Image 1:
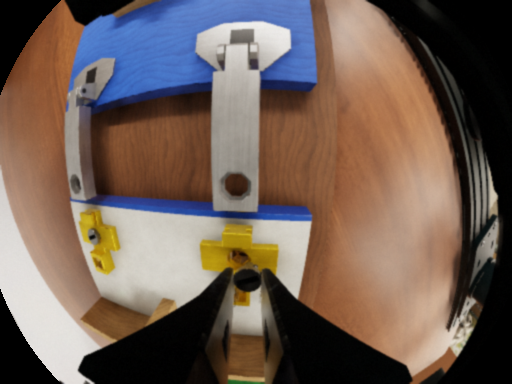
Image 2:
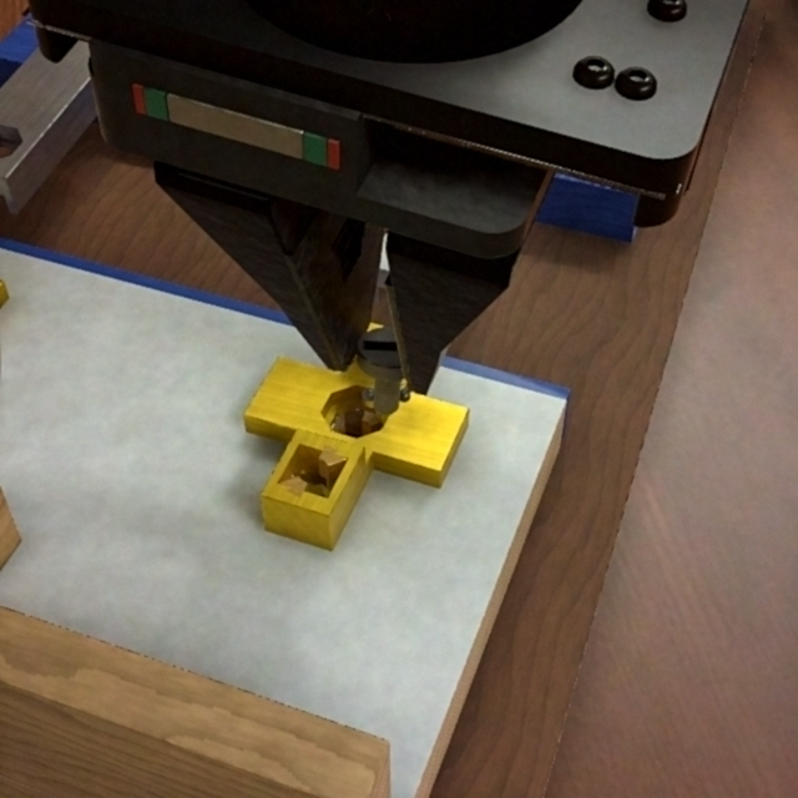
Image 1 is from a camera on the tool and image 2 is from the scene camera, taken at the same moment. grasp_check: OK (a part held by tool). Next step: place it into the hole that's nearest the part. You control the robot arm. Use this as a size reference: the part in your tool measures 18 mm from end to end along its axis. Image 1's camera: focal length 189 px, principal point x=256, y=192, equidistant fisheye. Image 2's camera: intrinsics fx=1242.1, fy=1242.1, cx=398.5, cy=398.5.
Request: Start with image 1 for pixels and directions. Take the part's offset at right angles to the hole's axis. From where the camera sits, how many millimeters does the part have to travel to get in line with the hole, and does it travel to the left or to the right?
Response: 7.3 mm, to the left
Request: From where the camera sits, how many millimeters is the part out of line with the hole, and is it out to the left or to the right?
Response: 7.3 mm, to the right
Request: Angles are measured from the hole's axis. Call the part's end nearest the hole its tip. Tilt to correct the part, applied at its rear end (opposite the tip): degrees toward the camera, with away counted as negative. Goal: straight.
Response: -9°
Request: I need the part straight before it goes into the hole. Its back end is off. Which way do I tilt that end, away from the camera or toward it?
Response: Away from the camera.
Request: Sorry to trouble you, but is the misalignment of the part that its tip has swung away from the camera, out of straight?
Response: Yes
